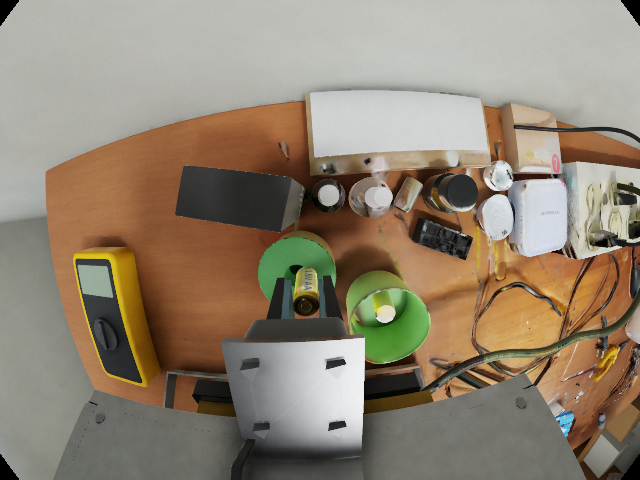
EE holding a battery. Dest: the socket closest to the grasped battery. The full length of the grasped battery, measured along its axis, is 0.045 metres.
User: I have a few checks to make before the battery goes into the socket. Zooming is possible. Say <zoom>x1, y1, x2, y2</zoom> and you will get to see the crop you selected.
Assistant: <zoom>260, 230, 360, 330</zoom>
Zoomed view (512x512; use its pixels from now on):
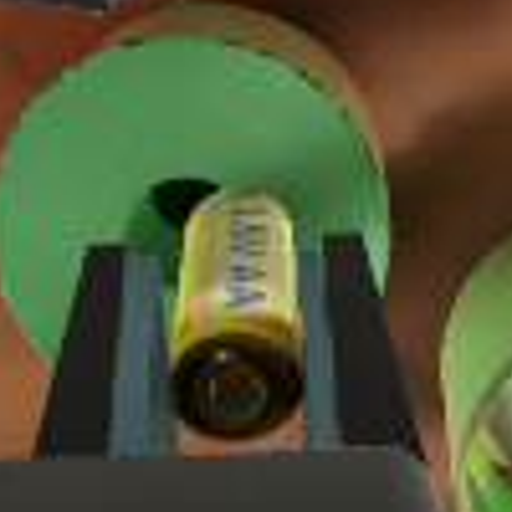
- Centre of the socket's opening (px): x=186, y=237
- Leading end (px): x=238, y=235
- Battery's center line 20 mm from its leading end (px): x=238, y=296
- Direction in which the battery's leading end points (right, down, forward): [-0.04, -0.24, 0.97]
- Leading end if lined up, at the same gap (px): x=183, y=245
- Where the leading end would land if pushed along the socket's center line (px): x=240, y=228
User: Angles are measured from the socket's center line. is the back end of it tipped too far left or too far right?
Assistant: right
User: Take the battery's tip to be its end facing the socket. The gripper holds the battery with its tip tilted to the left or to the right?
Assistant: The tip is tilted to the left.
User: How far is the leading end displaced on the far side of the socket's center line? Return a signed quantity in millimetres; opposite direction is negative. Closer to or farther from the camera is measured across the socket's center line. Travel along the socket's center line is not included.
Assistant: -3.7
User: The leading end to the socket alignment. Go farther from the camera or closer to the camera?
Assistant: Farther
